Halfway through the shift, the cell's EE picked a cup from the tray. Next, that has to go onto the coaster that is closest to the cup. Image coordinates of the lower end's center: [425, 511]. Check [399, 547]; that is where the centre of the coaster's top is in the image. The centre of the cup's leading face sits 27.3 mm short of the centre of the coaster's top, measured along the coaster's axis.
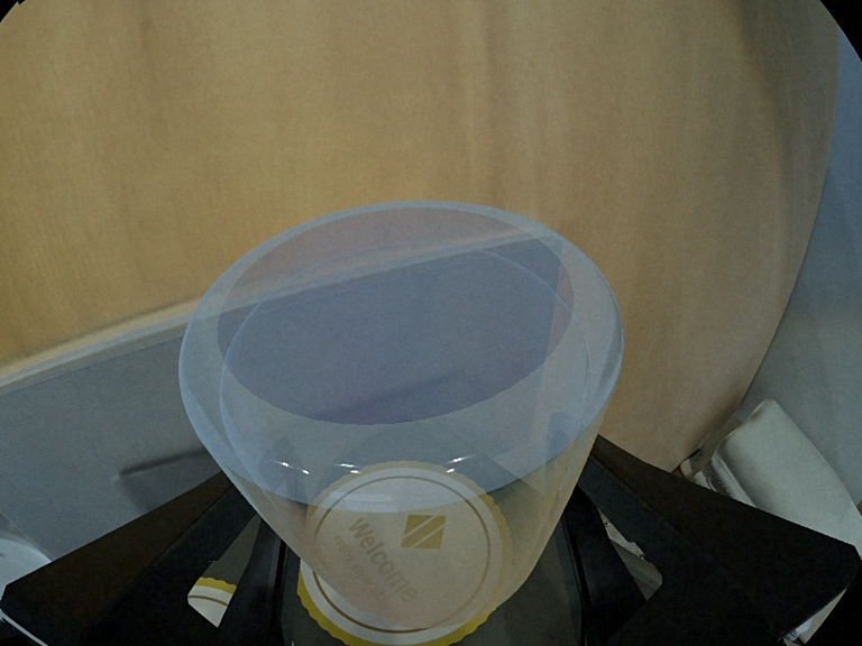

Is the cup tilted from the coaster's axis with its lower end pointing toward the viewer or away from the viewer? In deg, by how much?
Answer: away, 5 degrees

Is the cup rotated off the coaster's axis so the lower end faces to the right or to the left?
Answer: right

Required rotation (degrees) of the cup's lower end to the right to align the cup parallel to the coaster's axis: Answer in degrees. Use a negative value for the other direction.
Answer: -2

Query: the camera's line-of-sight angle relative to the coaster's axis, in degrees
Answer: 24 degrees

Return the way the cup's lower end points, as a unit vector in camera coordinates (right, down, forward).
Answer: [0.05, 0.77, 0.63]

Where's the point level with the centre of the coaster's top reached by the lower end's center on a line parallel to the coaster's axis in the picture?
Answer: [429, 546]

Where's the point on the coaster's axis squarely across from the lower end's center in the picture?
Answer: [389, 512]
